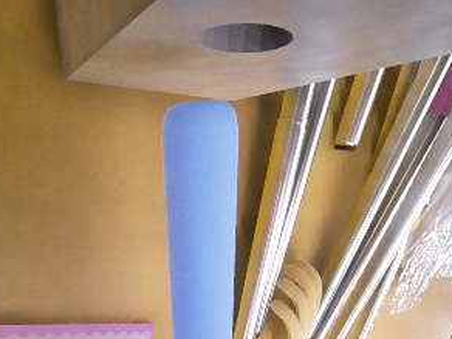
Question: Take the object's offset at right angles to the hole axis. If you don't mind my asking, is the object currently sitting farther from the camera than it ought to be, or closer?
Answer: farther

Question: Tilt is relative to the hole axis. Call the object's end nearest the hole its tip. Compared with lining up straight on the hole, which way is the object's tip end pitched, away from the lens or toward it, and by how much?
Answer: Away from the lens, 4°

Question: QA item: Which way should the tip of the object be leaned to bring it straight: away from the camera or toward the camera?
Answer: The tip should be leaned 4° toward the camera.

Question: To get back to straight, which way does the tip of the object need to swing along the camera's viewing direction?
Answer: Toward the camera

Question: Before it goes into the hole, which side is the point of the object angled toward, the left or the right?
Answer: It's angled toward the left.

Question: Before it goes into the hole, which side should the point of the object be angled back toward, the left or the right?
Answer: It should be angled back toward the right.

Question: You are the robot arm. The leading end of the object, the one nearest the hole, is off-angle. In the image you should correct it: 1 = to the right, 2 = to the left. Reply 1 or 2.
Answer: 1

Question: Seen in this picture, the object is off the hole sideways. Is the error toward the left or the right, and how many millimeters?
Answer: Toward the left, 6.1 mm

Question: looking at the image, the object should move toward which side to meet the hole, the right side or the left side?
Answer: the right side

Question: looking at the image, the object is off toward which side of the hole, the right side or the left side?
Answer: the left side
